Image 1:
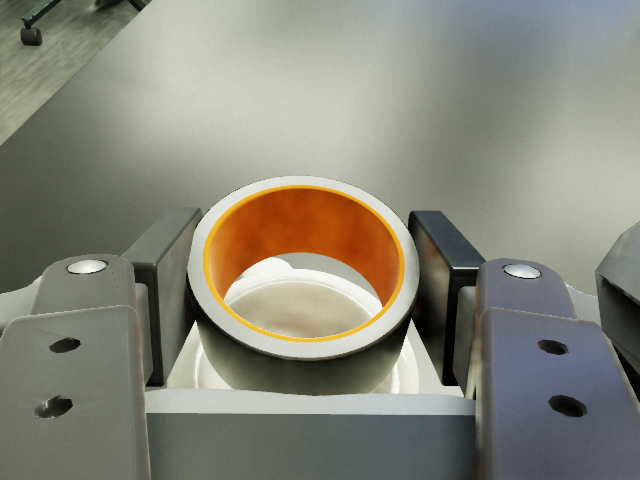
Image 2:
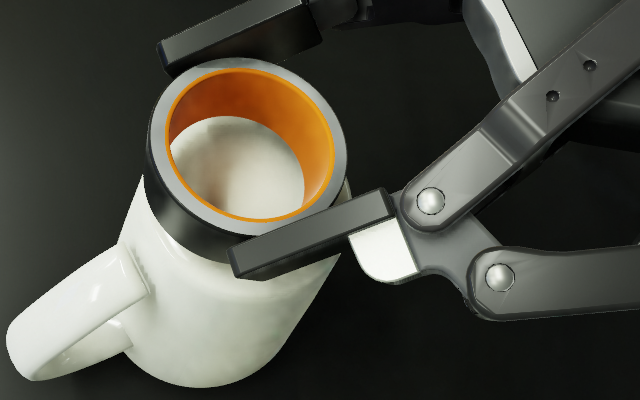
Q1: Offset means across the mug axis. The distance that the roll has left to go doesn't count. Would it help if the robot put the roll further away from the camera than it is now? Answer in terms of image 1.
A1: No
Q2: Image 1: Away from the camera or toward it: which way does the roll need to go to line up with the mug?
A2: toward
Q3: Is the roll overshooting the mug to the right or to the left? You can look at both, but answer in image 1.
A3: right
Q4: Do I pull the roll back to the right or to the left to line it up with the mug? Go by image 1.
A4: left
